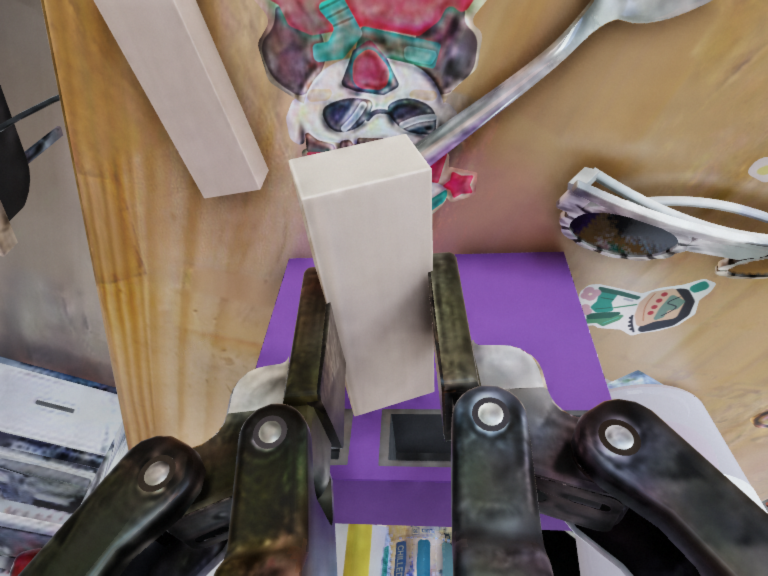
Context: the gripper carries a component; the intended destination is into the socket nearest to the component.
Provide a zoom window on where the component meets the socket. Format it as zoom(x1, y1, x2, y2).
zoom(110, 60, 580, 530)
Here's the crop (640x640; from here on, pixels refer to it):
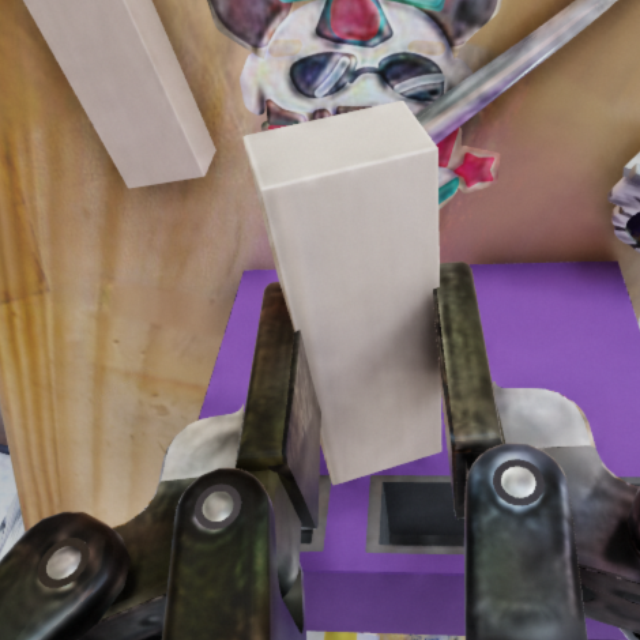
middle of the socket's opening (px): (434, 513)
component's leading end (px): (378, 441)
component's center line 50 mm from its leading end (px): (355, 273)
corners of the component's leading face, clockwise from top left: (316, 431), (419, 400), (442, 452), (332, 486)
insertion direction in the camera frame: [0.08, 0.71, 0.70]
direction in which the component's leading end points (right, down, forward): [0.08, 0.70, 0.71]
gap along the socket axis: 26.3 mm
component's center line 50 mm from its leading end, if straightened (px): (354, 270)
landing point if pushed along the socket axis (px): (386, 502)

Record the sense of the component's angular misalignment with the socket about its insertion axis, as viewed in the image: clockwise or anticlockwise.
anticlockwise

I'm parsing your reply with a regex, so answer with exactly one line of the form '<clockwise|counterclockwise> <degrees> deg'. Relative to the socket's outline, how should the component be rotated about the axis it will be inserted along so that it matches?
clockwise 20 deg

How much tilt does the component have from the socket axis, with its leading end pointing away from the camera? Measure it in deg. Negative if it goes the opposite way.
1

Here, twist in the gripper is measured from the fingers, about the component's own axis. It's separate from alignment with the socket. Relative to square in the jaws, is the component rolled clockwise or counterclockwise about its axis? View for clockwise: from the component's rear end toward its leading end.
counterclockwise

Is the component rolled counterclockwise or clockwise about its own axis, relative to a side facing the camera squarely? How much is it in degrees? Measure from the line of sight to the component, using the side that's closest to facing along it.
counterclockwise, 11°

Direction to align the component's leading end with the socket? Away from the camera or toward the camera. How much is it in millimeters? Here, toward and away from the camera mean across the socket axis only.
toward, 3.9 mm

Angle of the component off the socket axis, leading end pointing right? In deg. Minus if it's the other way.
0

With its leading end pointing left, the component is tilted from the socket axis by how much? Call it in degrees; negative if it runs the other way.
0
